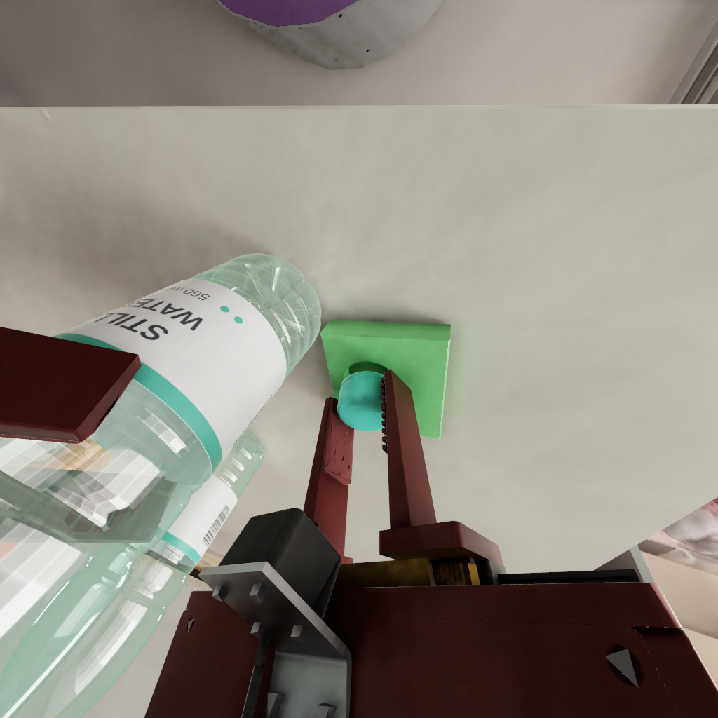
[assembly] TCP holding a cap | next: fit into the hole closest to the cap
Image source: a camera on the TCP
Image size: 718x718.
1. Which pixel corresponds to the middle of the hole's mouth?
(370, 383)

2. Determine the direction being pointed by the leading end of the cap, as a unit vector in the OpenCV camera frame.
[0.10, -0.64, 0.76]

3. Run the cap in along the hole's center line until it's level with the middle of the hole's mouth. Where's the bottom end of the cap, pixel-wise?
(370, 384)

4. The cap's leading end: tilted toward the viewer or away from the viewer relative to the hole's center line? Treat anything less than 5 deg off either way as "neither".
neither

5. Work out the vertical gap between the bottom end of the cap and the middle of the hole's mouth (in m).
0.007

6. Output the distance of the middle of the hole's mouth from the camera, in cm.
16.6 cm
